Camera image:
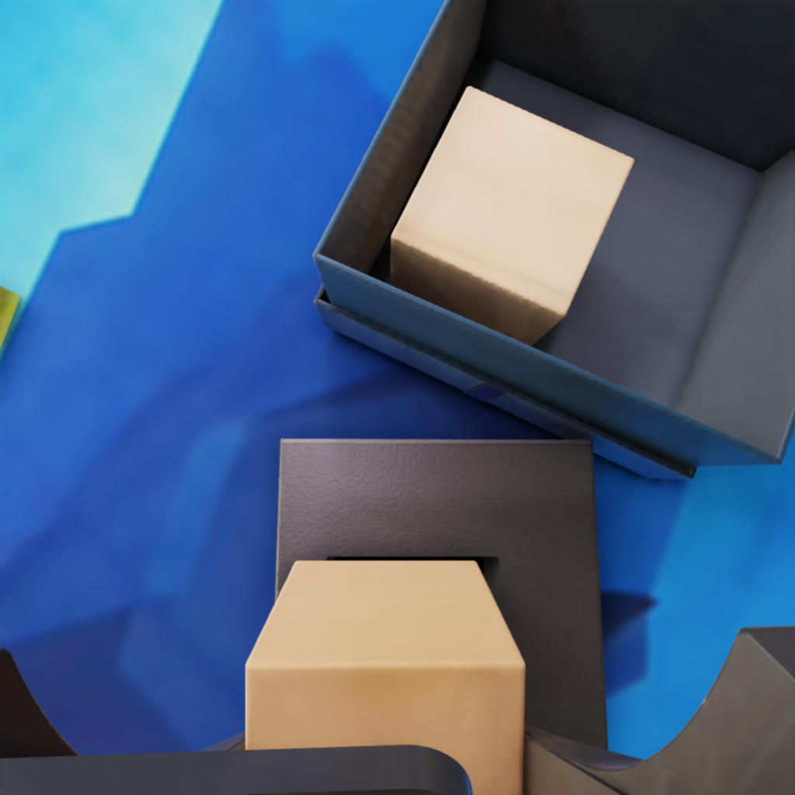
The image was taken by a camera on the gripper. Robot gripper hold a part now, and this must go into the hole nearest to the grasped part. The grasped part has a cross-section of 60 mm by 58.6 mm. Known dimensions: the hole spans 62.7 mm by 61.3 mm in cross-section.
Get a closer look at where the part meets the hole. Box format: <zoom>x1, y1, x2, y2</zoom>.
<zoom>250, 395, 650, 795</zoom>
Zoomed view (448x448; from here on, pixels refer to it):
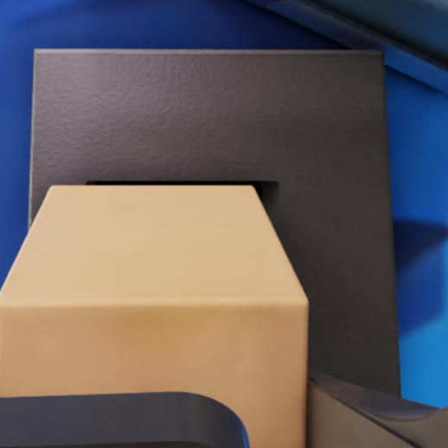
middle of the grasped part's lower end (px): (151, 286)
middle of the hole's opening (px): (182, 285)
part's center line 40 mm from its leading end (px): (151, 381)
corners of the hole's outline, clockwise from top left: (85, 180), (279, 180), (284, 395), (80, 396)
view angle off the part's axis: 29 degrees
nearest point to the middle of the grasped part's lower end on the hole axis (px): (184, 298)
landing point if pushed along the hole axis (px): (152, 273)
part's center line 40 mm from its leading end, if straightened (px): (150, 347)

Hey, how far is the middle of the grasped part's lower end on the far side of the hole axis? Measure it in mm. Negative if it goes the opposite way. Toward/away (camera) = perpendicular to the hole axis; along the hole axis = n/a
-4.1

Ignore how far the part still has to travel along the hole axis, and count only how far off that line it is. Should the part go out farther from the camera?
Yes

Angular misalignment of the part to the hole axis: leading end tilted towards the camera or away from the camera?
towards

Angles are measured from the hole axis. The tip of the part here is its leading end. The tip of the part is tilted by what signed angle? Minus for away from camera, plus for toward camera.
+11°

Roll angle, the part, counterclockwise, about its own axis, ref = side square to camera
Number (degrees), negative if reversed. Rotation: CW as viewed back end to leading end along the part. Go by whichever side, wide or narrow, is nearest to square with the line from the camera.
0
